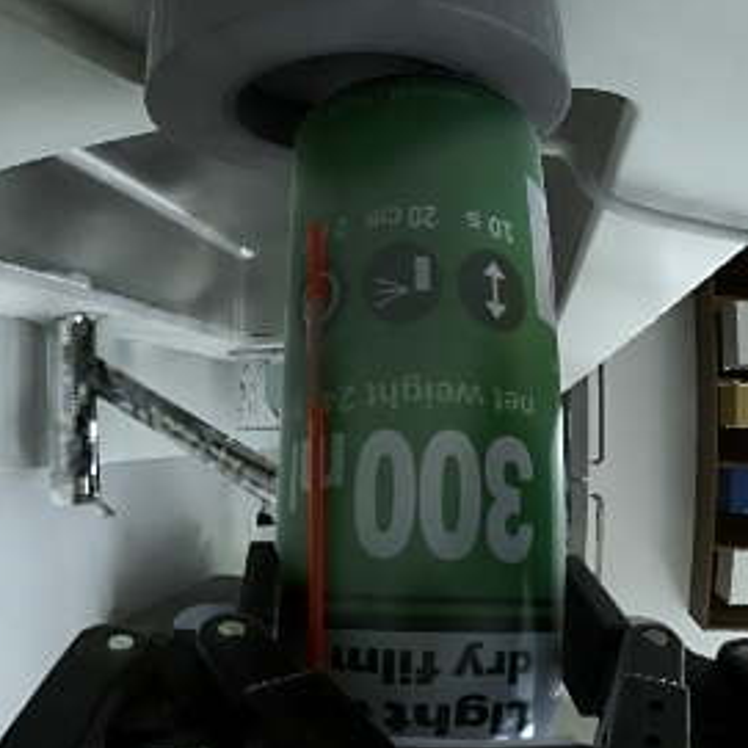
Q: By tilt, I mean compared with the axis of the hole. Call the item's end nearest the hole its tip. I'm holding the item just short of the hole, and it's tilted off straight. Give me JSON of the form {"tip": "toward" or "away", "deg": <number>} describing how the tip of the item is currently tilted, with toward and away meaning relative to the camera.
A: {"tip": "away", "deg": 14}

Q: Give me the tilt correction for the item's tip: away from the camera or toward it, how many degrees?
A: Toward the camera, 14°

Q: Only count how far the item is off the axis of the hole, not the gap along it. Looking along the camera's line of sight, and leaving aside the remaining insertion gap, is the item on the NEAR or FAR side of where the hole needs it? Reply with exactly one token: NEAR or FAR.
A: FAR

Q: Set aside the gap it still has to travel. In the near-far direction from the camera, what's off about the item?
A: It's too far from the camera.

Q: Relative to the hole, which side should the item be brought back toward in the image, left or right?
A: Left
